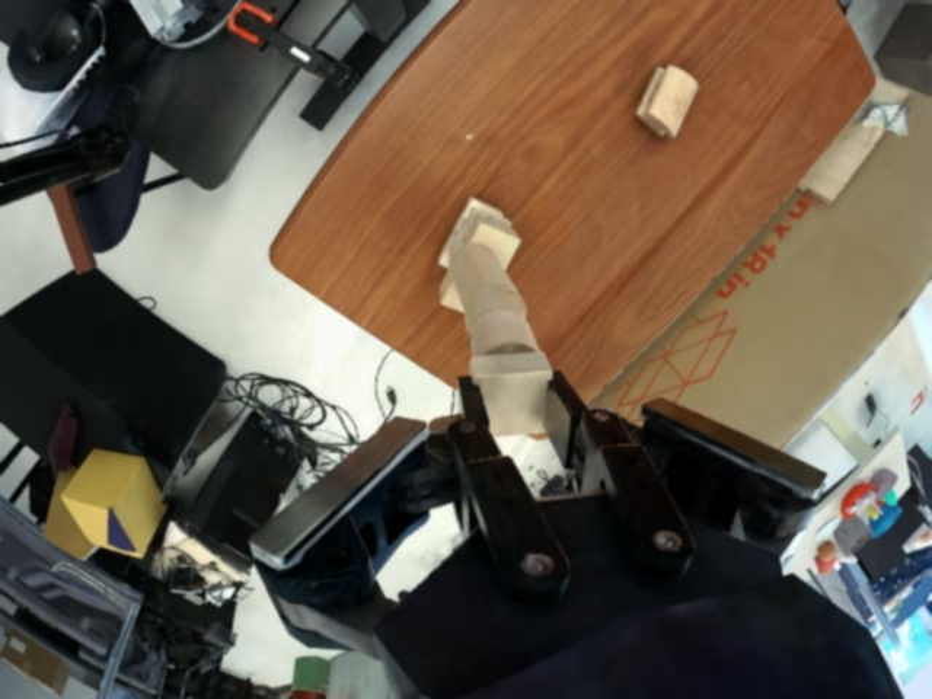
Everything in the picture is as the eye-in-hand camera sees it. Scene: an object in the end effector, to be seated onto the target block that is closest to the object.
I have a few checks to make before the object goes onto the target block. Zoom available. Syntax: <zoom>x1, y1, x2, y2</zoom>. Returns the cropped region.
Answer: <zoom>420, 330, 570, 480</zoom>
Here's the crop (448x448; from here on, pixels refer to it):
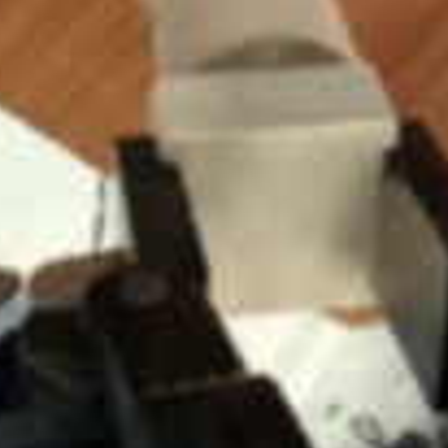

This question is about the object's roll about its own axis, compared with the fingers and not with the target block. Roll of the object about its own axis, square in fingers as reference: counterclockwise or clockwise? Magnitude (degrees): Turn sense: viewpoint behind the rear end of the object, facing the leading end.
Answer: counterclockwise, 1 degree

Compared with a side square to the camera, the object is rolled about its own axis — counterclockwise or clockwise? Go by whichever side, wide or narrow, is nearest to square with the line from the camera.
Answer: clockwise

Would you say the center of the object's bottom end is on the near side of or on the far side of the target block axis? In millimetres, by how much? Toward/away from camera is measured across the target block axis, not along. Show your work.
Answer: Leading end at (258, 161), target block at (271, 128)
Gap along the axis ≈ 3.4 mm
Pushed straight on, it lands at (254, 147)
Its miss has a component of 13.8 px to the far side
Scale that way ≈ 6.06 px/mm
Offset = 13.8 / 6.06 = 2.3 mm
=> far side, 2.3 mm

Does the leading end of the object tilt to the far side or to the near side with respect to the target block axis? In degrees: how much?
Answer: near side, 1 degree

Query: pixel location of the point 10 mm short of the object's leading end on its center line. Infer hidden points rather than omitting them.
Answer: (270, 206)

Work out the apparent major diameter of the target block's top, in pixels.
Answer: 212 px

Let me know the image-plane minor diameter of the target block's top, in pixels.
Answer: 174 px

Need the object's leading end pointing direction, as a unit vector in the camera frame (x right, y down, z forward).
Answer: [-0.09, -0.51, 0.86]

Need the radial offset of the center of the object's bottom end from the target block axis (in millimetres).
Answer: 3.7 mm
